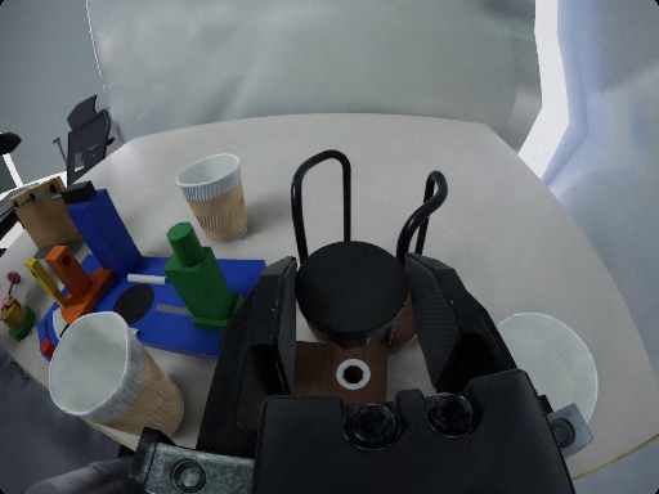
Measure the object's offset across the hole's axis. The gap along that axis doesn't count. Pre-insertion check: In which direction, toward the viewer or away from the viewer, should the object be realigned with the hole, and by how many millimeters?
Toward the viewer, 4.3 mm
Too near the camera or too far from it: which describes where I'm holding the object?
Too far from it.
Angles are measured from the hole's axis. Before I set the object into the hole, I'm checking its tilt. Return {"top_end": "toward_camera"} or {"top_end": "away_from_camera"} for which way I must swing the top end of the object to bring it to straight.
{"top_end": "away_from_camera"}
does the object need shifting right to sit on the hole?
yes
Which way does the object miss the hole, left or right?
left
